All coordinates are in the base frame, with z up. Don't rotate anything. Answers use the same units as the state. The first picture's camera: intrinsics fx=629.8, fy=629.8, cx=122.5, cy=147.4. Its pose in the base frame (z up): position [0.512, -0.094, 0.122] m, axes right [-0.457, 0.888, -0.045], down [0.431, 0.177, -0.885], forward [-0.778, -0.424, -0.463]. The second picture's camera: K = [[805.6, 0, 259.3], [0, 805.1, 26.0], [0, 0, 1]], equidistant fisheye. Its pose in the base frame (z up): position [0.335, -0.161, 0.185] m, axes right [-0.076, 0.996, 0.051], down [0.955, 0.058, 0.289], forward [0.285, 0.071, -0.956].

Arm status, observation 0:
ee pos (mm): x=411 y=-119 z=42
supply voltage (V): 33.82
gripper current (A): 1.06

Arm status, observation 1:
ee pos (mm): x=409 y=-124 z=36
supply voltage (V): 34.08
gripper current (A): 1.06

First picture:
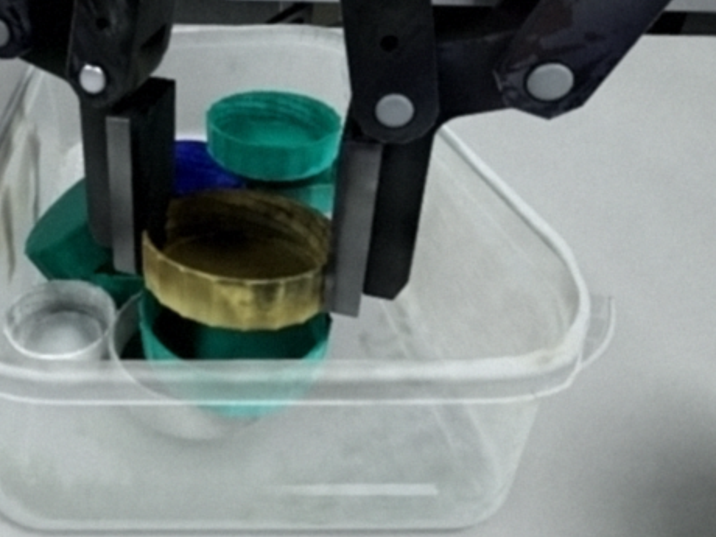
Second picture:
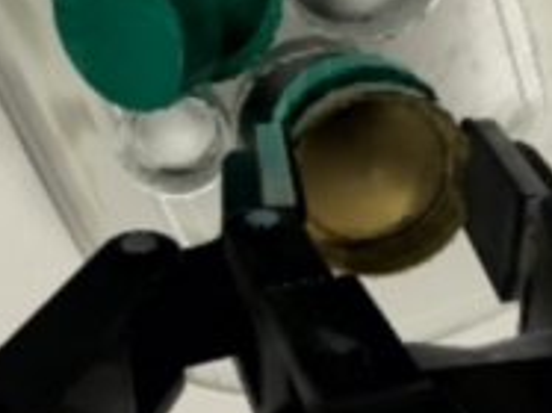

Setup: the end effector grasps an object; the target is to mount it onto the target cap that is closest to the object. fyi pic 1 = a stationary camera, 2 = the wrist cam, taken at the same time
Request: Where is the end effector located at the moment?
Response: x=409 y=-124 z=36
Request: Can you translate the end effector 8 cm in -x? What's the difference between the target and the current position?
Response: x=-80 y=0 z=0
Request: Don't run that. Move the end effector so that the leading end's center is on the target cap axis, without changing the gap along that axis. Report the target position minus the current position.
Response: x=0 y=0 z=0
